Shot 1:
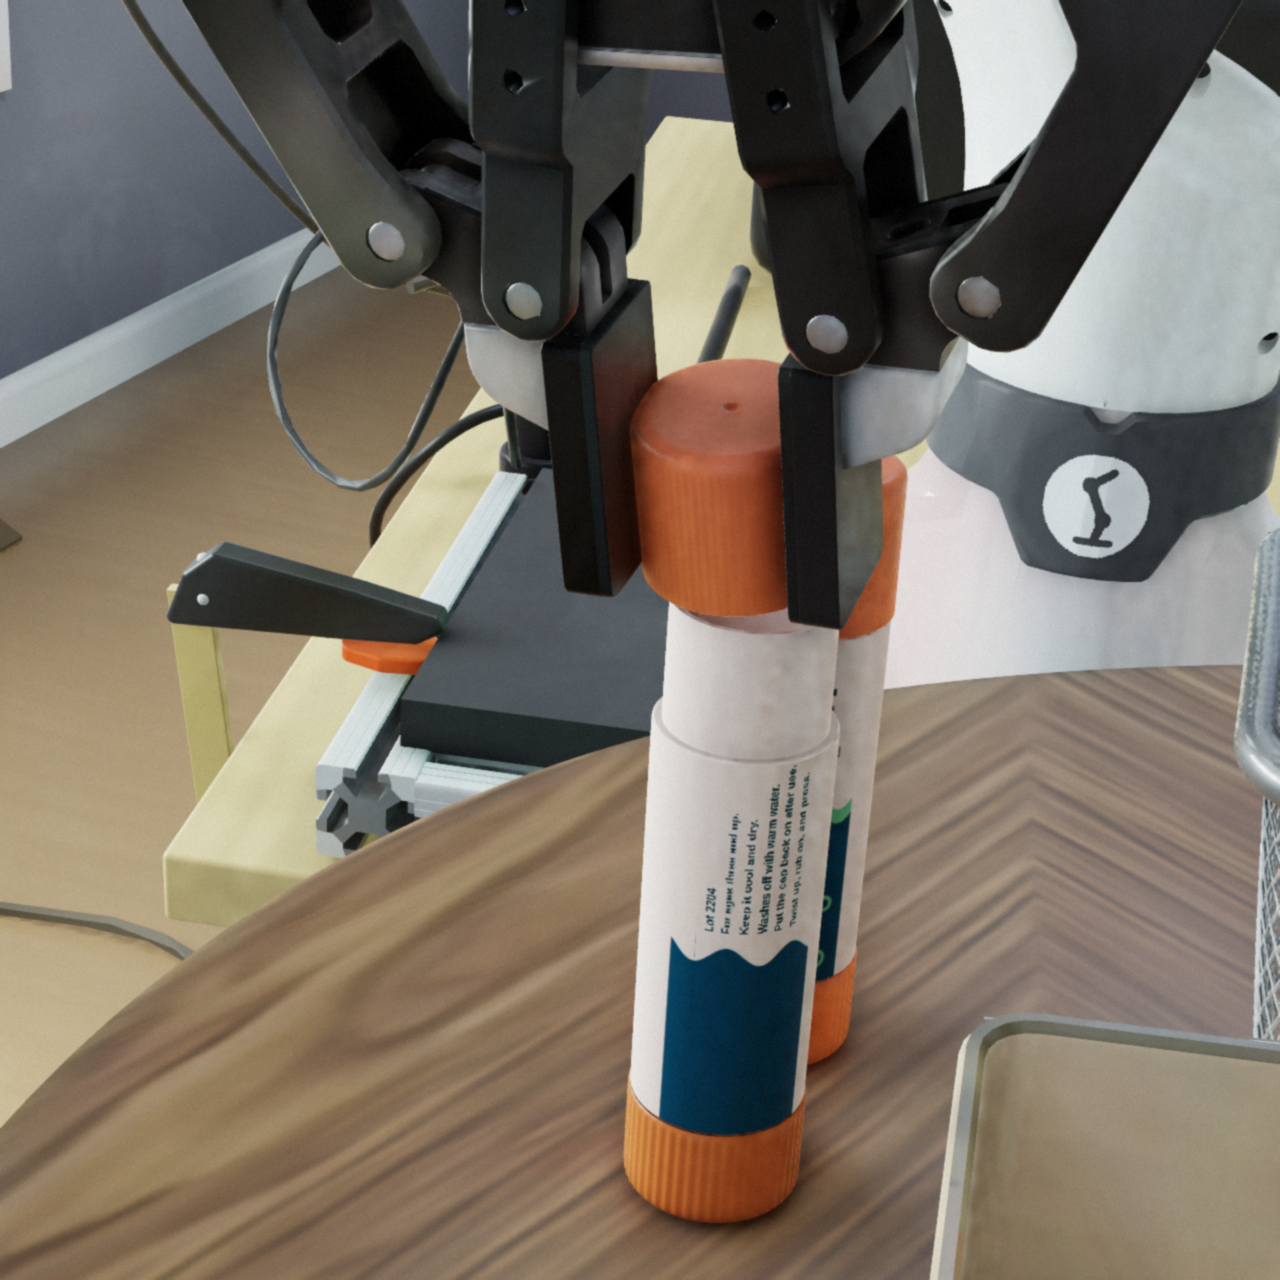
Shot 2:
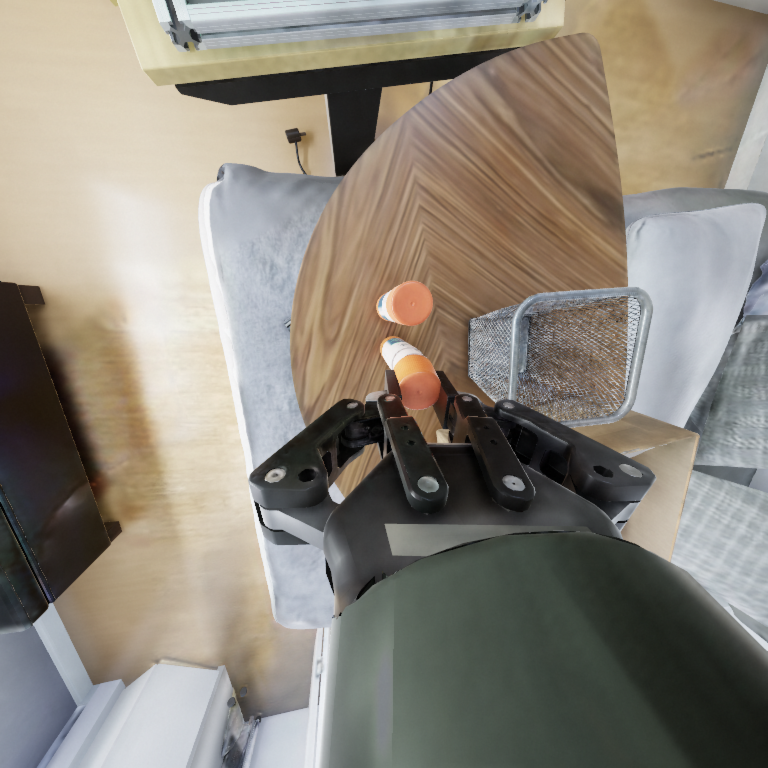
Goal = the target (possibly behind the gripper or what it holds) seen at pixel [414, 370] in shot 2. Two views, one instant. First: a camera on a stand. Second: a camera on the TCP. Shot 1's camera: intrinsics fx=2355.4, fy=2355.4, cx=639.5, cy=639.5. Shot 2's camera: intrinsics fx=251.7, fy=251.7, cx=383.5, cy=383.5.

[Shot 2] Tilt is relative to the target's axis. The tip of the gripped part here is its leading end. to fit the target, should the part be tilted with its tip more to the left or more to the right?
left
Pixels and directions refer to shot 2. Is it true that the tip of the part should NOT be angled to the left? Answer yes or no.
no
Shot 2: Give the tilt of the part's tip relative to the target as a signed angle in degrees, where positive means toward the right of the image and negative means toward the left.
+3.4°
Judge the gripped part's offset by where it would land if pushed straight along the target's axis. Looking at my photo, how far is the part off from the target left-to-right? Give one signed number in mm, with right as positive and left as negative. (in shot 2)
-2 mm
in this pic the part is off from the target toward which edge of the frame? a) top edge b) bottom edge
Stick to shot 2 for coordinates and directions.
b
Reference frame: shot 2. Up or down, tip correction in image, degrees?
Down 13.7°
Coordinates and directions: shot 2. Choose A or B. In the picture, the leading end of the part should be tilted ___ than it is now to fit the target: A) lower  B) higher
A
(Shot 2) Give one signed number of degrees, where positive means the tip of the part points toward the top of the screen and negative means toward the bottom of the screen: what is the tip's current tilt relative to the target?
13.7
